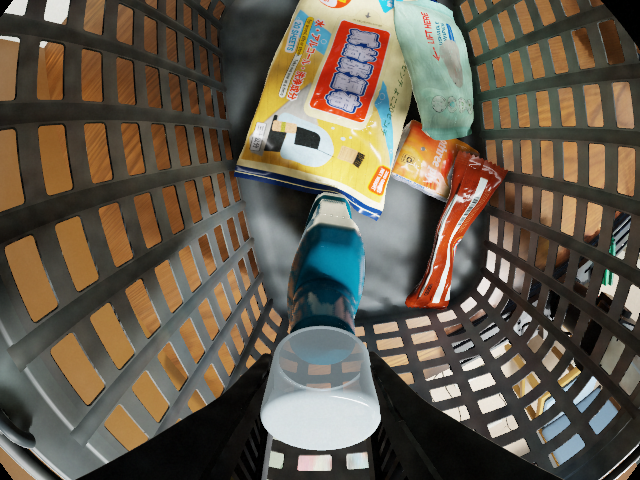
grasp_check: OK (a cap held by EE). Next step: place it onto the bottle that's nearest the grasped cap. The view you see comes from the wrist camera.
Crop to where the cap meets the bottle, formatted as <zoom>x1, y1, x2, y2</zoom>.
<zoom>250, 290, 430, 470</zoom>
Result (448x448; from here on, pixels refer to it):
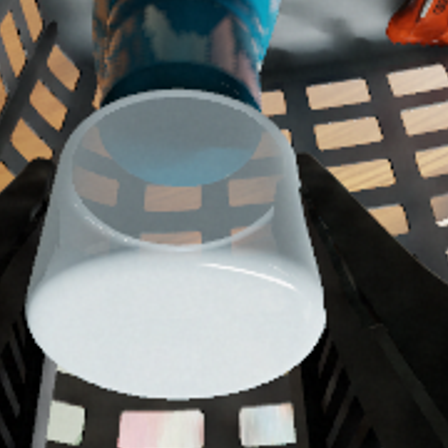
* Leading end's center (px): (178, 179)
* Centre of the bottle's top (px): (180, 134)
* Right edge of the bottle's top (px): (263, 136)
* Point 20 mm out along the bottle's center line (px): (175, 229)
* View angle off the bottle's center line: 41°
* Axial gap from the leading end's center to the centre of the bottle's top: 11.7 mm
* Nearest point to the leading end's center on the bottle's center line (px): (177, 186)
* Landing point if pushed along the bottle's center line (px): (180, 126)
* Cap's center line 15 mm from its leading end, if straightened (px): (174, 261)
